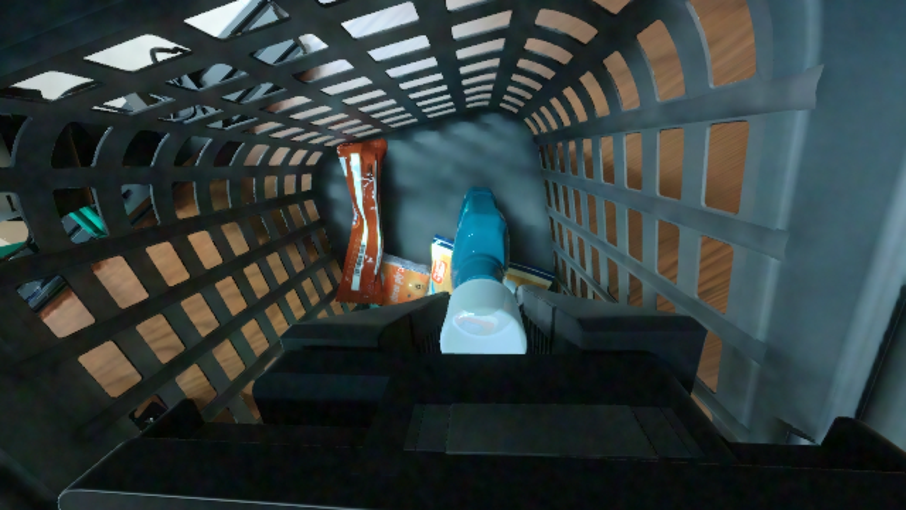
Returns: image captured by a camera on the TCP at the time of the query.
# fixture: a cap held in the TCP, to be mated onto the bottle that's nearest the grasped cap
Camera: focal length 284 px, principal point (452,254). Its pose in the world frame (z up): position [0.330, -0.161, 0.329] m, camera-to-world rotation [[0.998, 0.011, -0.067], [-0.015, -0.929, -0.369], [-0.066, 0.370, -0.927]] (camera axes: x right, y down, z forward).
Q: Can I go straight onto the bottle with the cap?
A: No. Shift the cap 5.1 mm away from the camera. Then slide it straight on.
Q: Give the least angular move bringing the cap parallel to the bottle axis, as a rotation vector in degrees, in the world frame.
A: [0, 1, 0]
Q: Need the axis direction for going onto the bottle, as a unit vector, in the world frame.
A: [0.00, 0.00, -1.00]
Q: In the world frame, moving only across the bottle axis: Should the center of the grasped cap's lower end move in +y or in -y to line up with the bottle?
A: -y
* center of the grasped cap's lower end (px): (482,309)
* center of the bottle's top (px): (481,296)
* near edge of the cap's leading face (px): (480,277)
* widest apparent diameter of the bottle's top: 48 px
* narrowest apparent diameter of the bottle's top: 41 px
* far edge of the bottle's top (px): (482,317)
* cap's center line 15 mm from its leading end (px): (482,328)
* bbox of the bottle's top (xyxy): [457, 275, 505, 317]
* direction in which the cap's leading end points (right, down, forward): [0.08, -0.37, 0.93]
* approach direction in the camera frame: [0.07, -0.37, 0.93]
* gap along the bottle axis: 20.4 mm
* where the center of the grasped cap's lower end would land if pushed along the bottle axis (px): (481,288)
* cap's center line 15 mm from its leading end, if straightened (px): (483,329)
